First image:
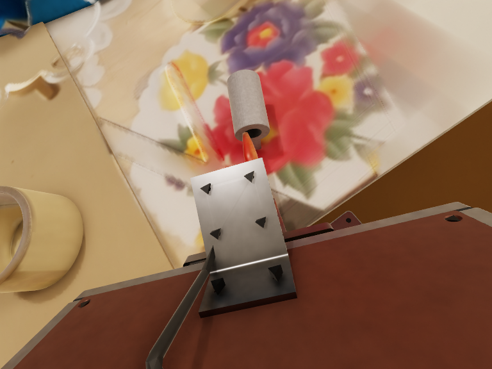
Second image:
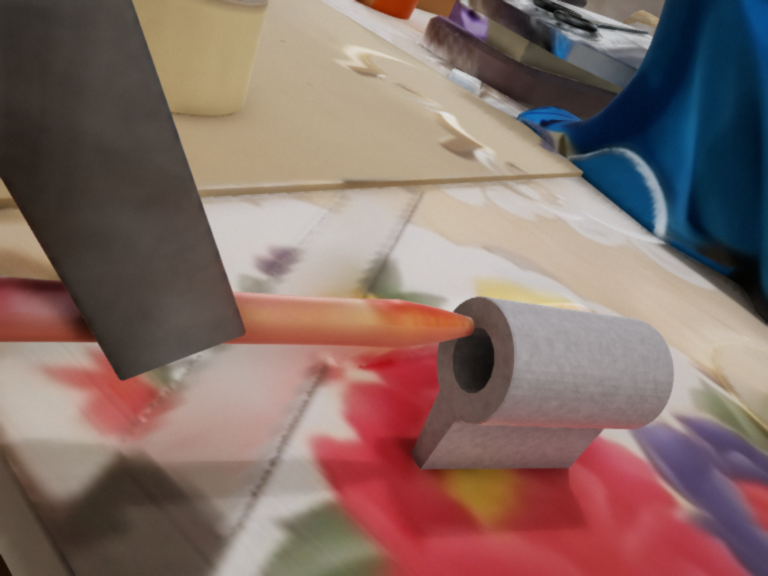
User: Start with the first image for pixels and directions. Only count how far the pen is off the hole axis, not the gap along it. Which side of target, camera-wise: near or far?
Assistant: Near.
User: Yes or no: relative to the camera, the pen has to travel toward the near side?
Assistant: No
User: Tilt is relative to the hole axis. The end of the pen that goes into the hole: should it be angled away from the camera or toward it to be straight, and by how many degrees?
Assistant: Away from the camera, 1.6°
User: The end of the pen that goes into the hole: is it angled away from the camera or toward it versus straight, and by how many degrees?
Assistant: Toward the camera, 1.6°
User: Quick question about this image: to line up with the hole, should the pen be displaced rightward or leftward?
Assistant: It should be displaced rightward.
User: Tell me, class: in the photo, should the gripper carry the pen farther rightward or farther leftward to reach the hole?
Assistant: It should carry it farther rightward.
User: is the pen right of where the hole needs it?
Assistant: no
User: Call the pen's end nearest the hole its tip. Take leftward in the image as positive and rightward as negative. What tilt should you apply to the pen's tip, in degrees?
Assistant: -3.8°
